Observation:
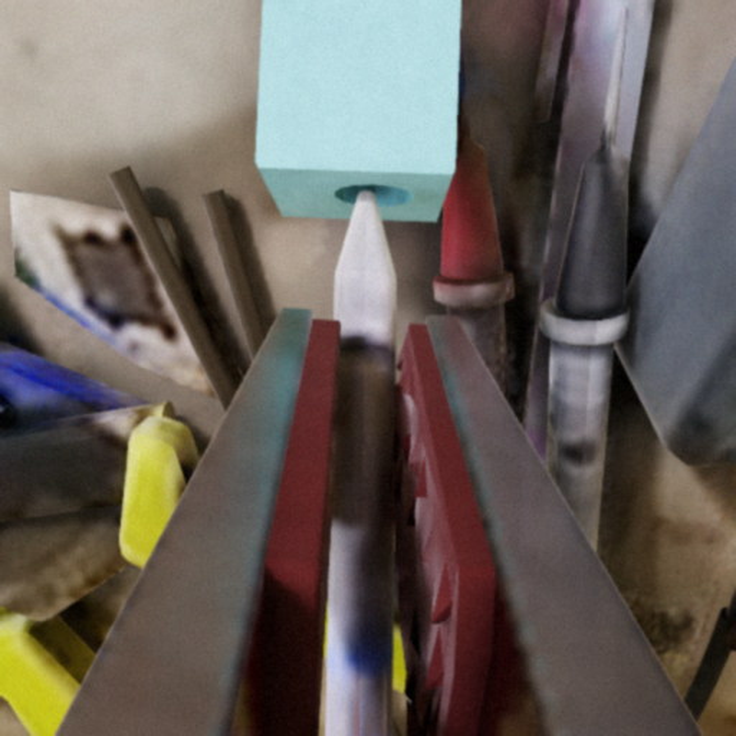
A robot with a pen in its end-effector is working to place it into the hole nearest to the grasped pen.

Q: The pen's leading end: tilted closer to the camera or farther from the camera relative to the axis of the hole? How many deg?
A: farther, 4.8°

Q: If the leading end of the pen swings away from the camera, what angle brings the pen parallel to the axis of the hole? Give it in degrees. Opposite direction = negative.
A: -4.8

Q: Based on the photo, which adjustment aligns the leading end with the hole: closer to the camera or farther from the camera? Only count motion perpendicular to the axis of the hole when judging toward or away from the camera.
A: farther

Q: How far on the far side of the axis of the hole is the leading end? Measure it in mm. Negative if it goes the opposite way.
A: -3.0

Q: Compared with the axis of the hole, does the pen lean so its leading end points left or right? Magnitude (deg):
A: left, 1.3°

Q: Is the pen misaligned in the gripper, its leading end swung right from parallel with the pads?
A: no
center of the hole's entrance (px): (373, 196)
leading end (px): (366, 191)
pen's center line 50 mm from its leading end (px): (359, 626)
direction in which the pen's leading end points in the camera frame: [0.02, -0.99, 0.13]
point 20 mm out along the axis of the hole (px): (367, 357)

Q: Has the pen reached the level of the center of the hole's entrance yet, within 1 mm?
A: yes
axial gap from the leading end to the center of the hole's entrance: 0.4 mm
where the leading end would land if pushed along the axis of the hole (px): (366, 188)
